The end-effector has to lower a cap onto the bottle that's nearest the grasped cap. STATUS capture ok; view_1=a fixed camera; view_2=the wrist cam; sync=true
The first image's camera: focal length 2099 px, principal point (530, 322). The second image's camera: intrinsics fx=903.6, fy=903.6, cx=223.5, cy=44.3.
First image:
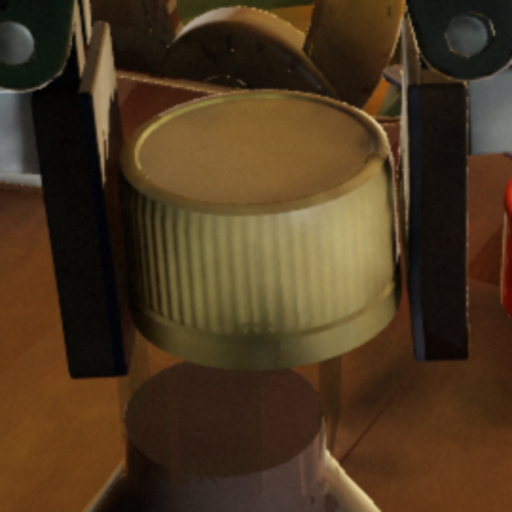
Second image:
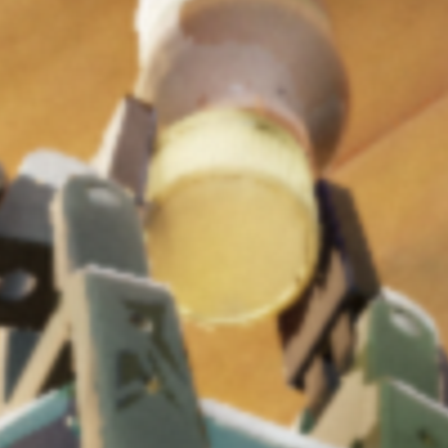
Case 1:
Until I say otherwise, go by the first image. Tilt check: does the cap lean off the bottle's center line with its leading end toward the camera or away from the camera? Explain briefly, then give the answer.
If it were straight, the cap would be seen about 55° from end-on
It's seen about 59° from end-on
Its tail end leans 59 - 55 = 4° away from the camera, so its leading end points toward the camera
Answer: Toward
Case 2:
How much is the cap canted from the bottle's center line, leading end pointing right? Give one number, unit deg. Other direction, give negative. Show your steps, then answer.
Leading end at (266, 295)
20 mm back along its center line: (256, 149)
If it were straight, that would be at (264, 154)
The difference has a component of 8.1 px left
At about 8.63 px/mm, that's 8.1 / 8.63 = 0.9 mm
Its tail end leans asin(0.9 / 20) = 3° that way, so its leading end points right
Answer: 3
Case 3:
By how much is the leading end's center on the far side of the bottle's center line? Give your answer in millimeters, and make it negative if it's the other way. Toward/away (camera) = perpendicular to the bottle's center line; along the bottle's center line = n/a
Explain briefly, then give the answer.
The first image: leading end at (266, 295), bottle at (228, 320)
The second image: leading end at (224, 191), bottle at (249, 187)
Let g be the gap along the axis, d the offset away from the first image's camera, and s the offset to the right in the first image
s ≈ 4.6 mm
In the first image it looks 2.9 mm out along the axis: 0.81 g + 0.58 d - 0.01 s = 2.9
In the second image it looks 0.3 mm out along the axis: 0.39 g + 0.81 d - 0.44 s = 0.3
Solving: g = 2.4 mm, d = 1.7 mm
Answer: 1.7
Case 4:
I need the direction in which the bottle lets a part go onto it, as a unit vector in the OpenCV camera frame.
[-0.06, 0.81, 0.58]
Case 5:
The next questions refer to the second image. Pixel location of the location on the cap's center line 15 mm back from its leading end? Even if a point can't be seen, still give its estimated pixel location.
(226, 231)
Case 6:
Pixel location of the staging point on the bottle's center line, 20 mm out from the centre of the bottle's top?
(253, 233)
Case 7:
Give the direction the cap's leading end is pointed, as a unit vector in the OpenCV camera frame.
[-0.02, -0.32, 0.95]
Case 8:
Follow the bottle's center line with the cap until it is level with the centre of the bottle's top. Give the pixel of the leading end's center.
(224, 186)
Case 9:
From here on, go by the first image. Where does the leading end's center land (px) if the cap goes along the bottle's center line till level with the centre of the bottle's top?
(266, 311)
